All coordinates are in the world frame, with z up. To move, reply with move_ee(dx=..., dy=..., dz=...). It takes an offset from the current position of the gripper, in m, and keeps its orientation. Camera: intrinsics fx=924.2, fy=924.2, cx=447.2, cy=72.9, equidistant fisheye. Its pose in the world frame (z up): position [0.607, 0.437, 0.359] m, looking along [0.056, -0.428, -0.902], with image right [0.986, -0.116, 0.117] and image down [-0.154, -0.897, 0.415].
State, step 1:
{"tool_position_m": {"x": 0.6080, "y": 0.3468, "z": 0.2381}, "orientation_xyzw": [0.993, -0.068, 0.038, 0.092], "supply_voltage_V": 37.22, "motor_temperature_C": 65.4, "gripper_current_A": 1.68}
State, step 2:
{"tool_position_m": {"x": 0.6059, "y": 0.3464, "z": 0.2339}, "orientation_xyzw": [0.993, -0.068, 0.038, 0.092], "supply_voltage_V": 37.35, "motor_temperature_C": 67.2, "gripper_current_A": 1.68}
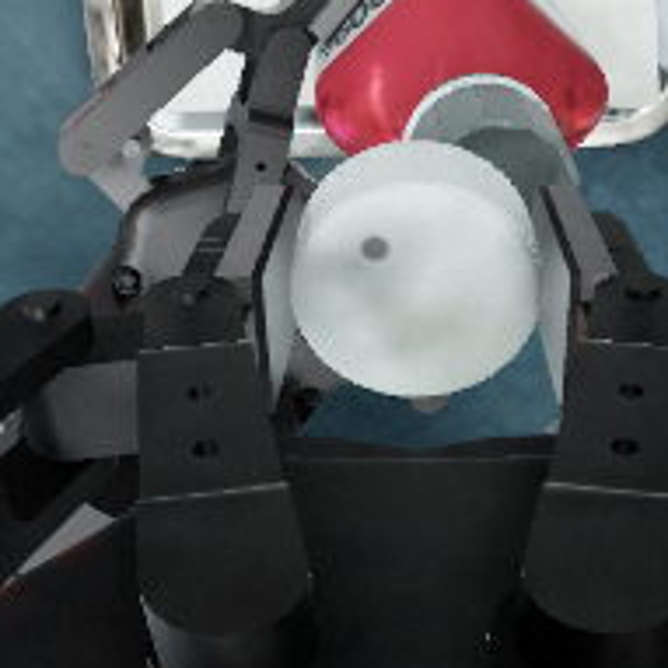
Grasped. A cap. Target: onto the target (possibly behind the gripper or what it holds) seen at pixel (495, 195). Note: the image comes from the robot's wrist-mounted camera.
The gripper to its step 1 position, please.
move_ee(dx=0.0021, dy=0.0004, dz=0.0042)

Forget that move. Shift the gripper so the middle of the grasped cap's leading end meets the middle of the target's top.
move_ee(dx=0.0176, dy=-0.0089, dz=-0.0254)
